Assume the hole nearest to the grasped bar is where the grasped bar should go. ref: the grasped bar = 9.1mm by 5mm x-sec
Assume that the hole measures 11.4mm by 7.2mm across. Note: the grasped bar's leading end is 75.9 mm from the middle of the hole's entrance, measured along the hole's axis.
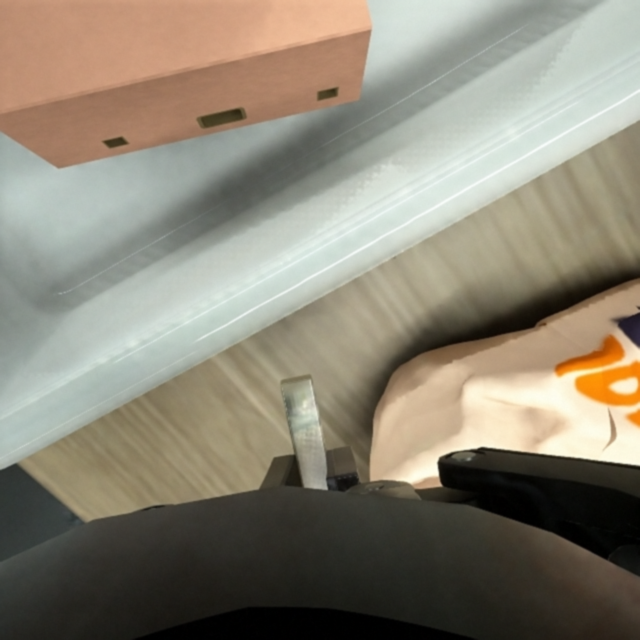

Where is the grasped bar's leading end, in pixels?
[295, 378]
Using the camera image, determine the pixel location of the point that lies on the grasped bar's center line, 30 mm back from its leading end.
[315, 477]
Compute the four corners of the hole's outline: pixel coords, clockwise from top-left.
[199, 117], [239, 108], [243, 118], [205, 127]
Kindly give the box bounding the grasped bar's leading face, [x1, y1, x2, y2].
[279, 373, 311, 384]
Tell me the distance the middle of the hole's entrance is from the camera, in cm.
16.5 cm
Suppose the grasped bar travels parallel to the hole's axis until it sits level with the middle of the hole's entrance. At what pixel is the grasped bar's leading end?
[235, 118]
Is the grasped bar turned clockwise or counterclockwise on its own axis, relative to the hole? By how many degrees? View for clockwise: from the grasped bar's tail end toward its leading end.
Clockwise, 1°
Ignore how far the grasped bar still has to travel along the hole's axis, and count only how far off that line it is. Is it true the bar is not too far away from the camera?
No
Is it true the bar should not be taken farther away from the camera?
Yes
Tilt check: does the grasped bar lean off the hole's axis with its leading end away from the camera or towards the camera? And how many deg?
Towards, 10°
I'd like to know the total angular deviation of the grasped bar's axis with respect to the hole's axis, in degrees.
10°
